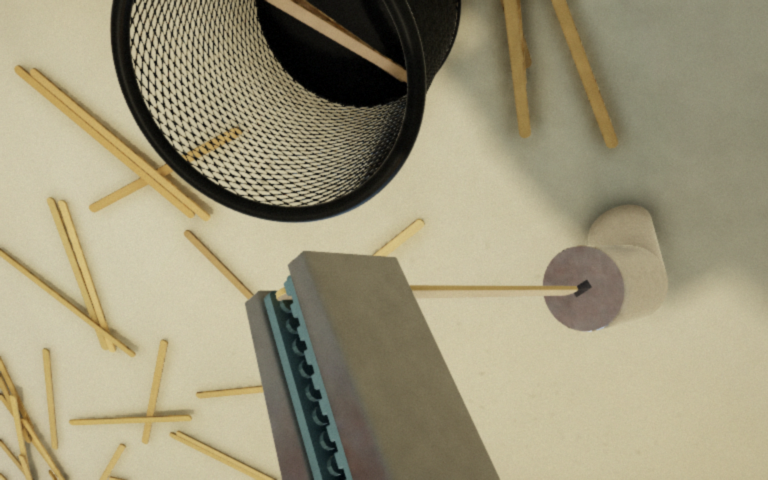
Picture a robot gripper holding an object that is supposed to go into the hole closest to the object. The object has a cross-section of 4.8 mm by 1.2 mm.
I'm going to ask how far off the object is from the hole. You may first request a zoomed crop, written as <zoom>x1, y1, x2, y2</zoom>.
<zoom>510, 220, 650, 360</zoom>
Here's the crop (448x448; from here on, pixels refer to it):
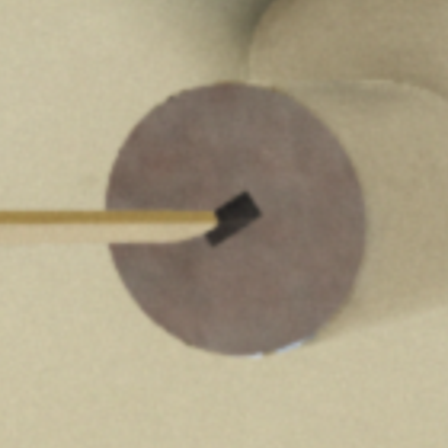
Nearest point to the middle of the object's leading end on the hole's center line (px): (130, 231)
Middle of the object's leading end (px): (202, 226)
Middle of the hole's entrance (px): (229, 219)
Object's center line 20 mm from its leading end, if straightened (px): (104, 239)
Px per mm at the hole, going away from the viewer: 9.0
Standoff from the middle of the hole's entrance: 23.1 mm
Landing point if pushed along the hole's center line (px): (298, 214)
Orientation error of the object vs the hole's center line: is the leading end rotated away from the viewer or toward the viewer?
Toward
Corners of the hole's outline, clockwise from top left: (196, 223), (246, 190), (262, 215), (212, 248)
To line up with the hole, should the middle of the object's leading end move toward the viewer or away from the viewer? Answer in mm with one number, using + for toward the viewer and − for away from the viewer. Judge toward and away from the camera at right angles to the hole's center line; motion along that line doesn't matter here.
-7.5
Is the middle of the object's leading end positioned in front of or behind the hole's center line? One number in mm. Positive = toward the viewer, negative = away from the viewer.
7.5
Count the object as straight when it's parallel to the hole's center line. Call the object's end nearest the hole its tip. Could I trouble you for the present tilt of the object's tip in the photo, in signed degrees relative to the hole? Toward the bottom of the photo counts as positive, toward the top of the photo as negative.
+3.2°
